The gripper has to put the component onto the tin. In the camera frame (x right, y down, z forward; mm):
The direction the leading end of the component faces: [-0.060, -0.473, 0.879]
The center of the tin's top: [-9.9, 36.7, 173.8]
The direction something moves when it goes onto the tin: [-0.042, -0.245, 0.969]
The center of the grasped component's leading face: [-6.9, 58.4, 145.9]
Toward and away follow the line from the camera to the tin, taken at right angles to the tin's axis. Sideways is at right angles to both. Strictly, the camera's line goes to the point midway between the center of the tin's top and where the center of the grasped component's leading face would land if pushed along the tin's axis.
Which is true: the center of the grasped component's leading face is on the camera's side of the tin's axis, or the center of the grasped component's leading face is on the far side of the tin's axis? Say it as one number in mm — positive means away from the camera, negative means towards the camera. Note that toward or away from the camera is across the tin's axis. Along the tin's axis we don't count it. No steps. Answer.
14.2
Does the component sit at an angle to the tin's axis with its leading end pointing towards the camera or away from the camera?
towards
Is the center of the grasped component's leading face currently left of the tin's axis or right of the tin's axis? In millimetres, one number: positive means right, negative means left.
2.0
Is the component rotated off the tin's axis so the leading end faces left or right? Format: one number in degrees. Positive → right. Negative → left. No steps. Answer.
-1
